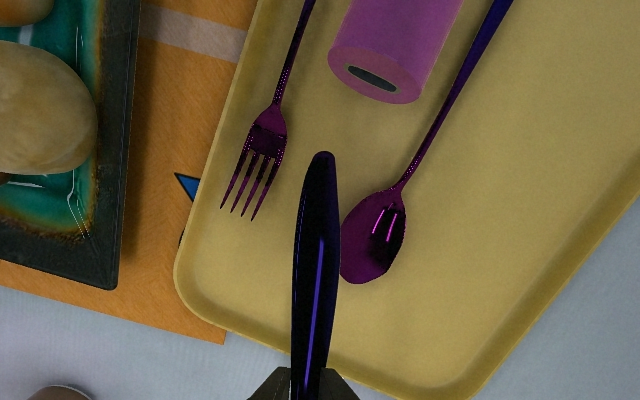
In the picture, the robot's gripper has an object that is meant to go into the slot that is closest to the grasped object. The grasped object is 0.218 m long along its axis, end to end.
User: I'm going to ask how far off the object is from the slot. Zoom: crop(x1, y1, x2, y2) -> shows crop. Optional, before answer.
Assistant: crop(160, 0, 530, 370)
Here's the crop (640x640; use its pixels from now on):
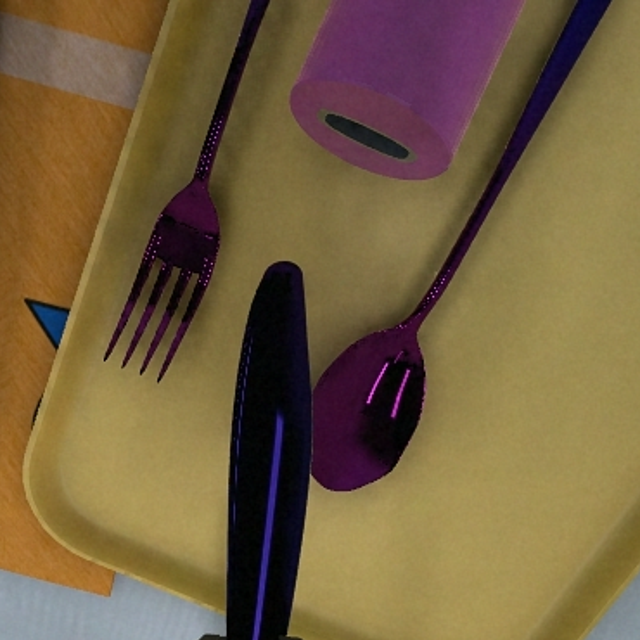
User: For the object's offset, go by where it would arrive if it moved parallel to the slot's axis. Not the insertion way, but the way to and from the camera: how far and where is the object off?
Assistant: 1.4 mm too close to the camera
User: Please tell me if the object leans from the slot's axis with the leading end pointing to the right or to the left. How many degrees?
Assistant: Left, 20°
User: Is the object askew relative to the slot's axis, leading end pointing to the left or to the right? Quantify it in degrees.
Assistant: Left, 20°
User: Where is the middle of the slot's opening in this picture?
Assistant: (366, 137)
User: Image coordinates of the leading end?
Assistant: (285, 260)
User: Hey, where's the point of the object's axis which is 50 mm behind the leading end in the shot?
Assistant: (267, 489)
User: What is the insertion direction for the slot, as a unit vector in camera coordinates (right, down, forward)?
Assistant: [0.41, -0.91, -0.06]
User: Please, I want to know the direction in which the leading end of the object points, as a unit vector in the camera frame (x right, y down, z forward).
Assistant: [0.08, -1.00, -0.06]
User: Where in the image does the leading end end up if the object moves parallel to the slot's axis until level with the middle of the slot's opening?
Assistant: (346, 124)
